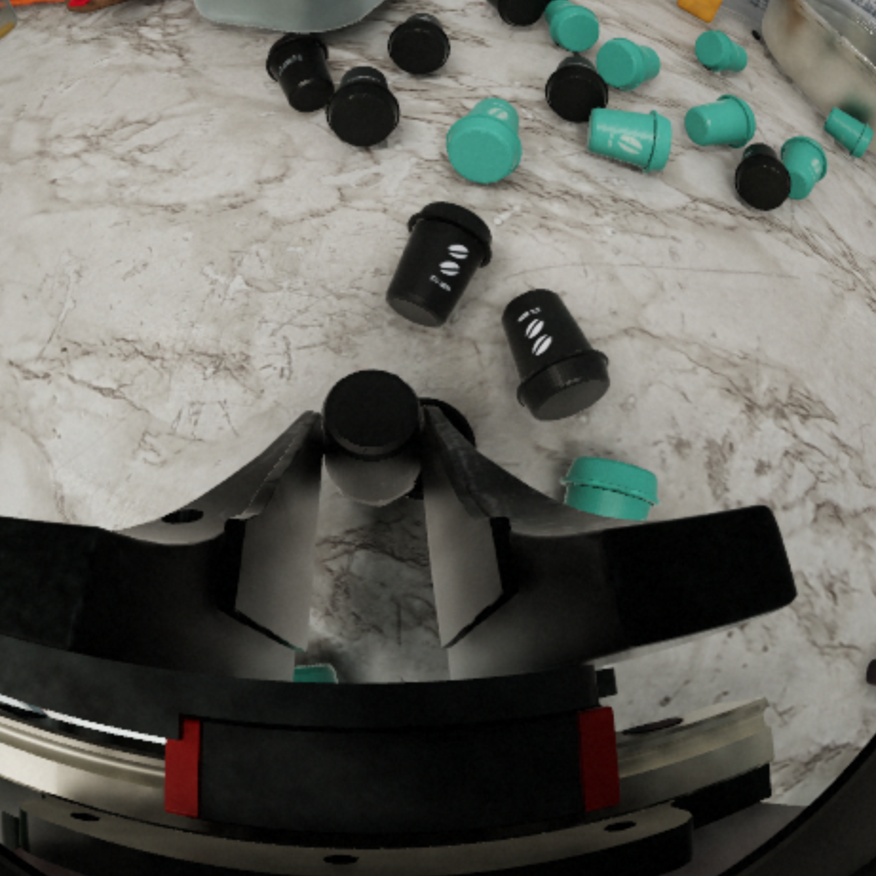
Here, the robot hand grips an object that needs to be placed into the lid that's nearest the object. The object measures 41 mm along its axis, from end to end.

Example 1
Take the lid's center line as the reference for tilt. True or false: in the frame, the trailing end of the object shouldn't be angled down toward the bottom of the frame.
False

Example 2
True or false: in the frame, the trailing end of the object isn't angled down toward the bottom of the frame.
True

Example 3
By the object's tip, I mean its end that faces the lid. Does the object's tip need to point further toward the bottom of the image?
No

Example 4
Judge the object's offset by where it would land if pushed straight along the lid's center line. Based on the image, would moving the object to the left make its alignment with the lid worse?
Yes

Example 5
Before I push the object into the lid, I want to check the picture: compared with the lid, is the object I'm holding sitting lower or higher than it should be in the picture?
lower

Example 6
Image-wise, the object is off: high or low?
Low
